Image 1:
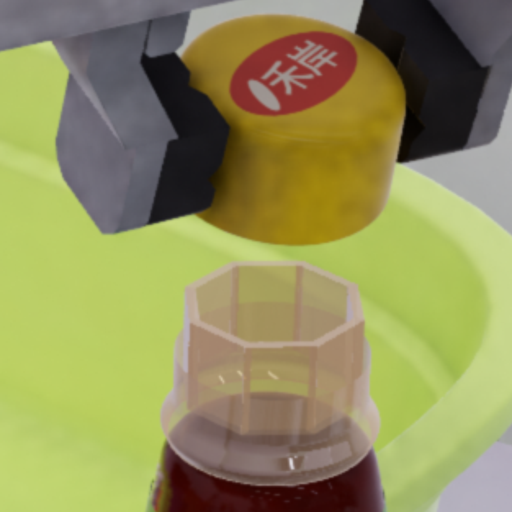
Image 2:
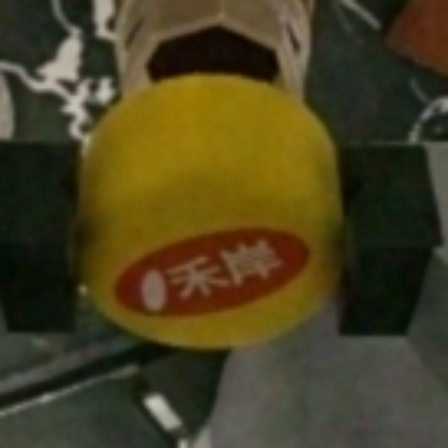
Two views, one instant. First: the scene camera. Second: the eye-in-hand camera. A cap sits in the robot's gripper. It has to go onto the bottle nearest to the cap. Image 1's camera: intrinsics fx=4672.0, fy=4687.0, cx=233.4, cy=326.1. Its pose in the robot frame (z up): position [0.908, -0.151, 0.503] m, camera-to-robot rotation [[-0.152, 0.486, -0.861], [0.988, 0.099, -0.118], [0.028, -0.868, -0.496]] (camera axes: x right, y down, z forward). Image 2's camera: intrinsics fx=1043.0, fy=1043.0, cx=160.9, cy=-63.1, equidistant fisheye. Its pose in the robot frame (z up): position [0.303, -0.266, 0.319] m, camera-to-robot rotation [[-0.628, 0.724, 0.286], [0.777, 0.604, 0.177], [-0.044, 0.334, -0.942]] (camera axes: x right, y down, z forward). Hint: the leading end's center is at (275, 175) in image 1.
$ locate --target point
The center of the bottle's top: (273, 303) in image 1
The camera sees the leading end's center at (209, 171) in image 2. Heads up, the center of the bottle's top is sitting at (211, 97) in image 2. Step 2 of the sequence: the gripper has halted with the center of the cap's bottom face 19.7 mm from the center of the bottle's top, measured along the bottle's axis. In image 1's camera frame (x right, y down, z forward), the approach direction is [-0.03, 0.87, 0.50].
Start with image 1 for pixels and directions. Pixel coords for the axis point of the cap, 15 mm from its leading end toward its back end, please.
(291, 85)
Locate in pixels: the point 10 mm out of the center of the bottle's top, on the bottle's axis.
(275, 238)
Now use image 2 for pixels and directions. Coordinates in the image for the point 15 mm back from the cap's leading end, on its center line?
(209, 261)
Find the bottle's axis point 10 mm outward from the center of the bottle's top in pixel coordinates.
(211, 132)
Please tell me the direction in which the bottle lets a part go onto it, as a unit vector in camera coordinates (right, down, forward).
[0.04, -0.33, 0.94]
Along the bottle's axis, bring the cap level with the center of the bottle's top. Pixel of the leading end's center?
(209, 96)
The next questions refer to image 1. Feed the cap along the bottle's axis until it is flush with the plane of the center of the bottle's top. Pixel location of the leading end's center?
(271, 303)
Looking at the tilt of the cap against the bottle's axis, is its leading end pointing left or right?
Left
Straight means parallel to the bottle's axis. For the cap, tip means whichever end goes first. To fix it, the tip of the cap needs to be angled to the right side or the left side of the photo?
It needs to be angled to the right side.
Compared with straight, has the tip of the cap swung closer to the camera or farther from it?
farther
